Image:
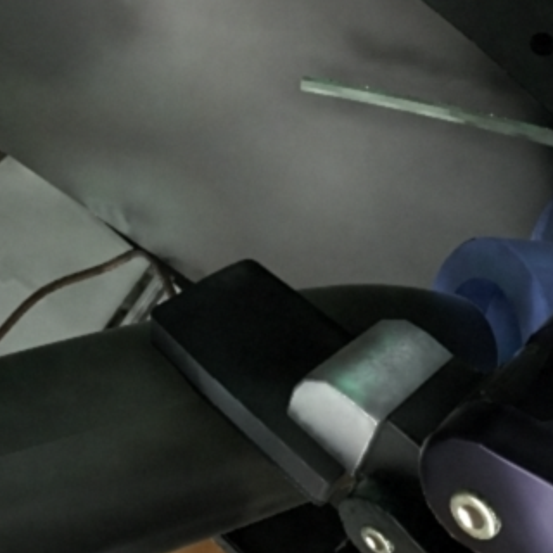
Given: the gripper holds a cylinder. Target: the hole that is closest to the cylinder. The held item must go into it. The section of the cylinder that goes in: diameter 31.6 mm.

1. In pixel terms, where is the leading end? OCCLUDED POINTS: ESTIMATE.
(463, 348)
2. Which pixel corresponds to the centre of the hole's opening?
(477, 347)
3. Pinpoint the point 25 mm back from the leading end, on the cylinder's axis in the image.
(372, 373)
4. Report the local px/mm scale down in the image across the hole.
4.3
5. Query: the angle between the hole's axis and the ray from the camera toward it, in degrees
55
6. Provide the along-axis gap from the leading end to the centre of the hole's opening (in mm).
3.8
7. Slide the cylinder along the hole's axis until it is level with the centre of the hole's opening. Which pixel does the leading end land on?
(477, 347)
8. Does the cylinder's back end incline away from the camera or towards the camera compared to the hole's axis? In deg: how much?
8° towards
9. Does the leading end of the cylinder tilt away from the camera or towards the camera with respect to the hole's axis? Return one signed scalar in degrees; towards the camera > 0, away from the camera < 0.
-8
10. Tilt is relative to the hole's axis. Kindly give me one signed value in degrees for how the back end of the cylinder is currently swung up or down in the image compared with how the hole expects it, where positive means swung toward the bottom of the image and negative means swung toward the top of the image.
+9°
